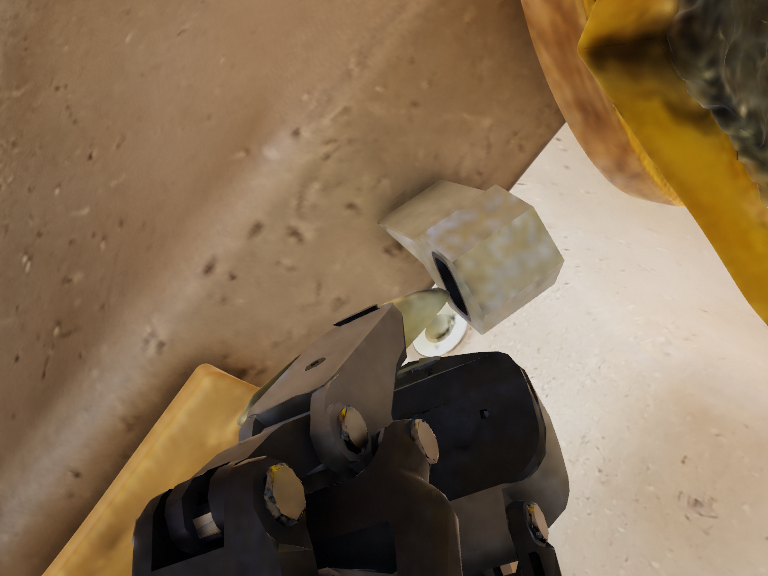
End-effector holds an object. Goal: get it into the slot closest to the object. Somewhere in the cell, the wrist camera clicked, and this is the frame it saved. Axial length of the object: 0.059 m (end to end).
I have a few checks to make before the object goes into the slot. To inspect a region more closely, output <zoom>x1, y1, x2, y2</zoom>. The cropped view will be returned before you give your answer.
<zoom>370, 230, 490, 350</zoom>
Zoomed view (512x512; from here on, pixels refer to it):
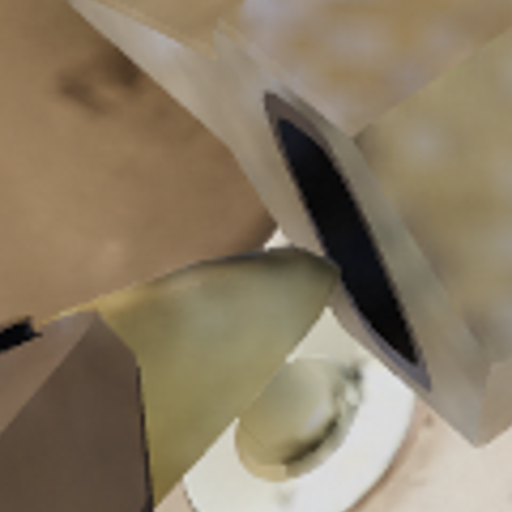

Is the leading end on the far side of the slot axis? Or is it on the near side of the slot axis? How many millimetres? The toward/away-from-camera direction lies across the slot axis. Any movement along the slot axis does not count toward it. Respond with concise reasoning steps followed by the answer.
Leading end at (333, 258), slot at (346, 240)
Gap along the axis ≈ 0.6 mm
Pushed straight in, it lands at (342, 252)
Its miss has a component of 9.8 px to the far side
Scale that way ≈ 4.15 px/mm
Offset = 9.8 / 4.15 = 2.4 mm
Final answer: Far side, 2.4 mm

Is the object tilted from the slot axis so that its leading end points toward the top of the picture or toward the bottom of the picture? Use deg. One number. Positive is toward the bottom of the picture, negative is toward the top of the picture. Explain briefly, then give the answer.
Leading end at (333, 258)
10 mm back along its center line: (191, 354)
If it were straight, that would be at (193, 355)
The difference has a component of 1.7 px toward the top of the picture
At about 17.55 px/mm, that's 1.7 / 17.55 = 0.1 mm
Its tail end leans asin(0.1 / 10) = 1° that way, so its leading end points toward the bottom of the picture
Final answer: 1
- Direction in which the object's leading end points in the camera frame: [0.82, -0.55, 0.15]
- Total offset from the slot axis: 2.4 mm
